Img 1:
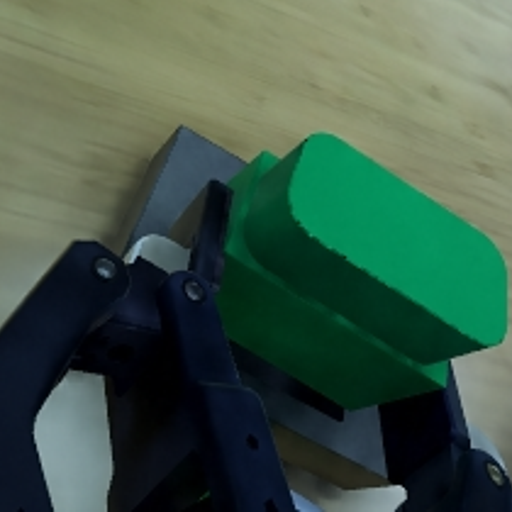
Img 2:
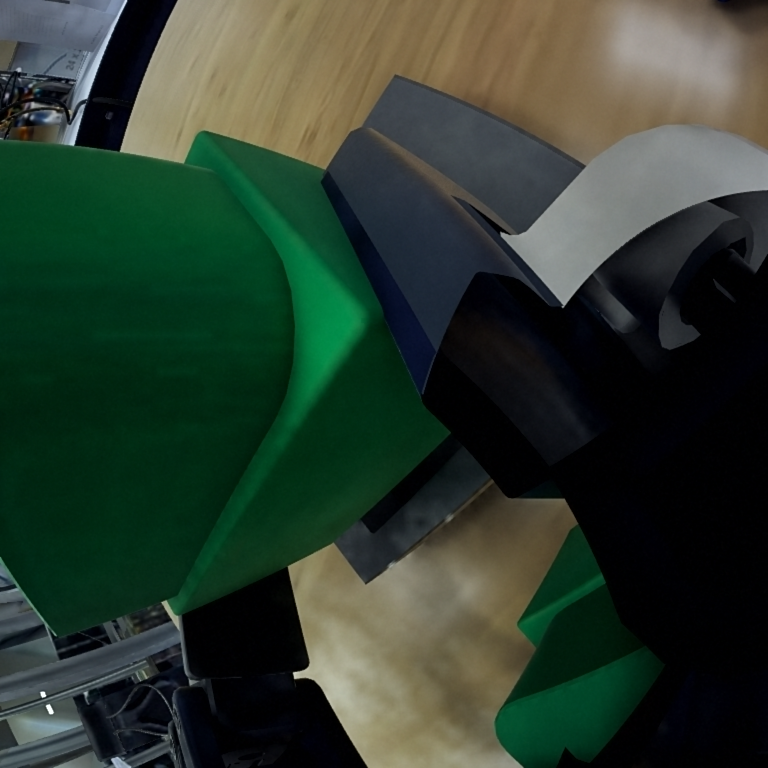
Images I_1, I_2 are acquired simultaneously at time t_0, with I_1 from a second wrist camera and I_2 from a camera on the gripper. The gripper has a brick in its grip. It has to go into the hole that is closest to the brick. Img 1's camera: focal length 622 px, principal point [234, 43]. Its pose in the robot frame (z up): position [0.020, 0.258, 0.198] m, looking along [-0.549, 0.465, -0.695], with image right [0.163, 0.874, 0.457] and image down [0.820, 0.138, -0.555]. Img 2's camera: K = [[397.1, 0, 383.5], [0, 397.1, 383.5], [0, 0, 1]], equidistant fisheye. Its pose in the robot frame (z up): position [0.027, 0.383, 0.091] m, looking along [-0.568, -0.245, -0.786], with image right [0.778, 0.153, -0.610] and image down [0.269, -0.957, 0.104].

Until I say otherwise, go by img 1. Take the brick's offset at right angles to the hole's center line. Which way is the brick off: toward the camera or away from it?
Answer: Toward the camera, 1.0 mm.
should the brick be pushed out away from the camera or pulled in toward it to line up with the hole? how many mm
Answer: pushed out away from the camera, 1.0 mm
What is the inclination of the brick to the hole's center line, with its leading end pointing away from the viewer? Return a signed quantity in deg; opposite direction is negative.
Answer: 0
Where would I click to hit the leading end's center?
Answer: [274, 303]
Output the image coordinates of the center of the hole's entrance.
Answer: [262, 317]
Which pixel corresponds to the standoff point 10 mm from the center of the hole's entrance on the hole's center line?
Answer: [279, 309]
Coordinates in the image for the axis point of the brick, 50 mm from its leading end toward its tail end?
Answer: [382, 246]
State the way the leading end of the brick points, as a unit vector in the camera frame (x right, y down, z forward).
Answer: [-0.46, 0.55, 0.69]
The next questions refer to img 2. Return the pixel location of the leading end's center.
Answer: [362, 399]
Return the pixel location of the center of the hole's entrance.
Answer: [403, 386]
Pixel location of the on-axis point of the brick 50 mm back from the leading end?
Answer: [61, 455]
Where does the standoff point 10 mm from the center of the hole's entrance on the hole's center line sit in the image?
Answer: [371, 393]
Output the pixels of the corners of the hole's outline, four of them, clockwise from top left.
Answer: [438, 202], [579, 313], [372, 535], [295, 430]
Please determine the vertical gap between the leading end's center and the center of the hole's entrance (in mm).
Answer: 10.2 mm
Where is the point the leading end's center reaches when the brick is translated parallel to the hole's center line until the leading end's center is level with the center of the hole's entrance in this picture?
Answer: [395, 392]
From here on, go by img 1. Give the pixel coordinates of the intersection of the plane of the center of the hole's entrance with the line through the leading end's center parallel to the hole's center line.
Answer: [257, 312]
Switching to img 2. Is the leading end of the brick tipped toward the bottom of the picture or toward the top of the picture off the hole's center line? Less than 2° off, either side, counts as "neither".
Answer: neither
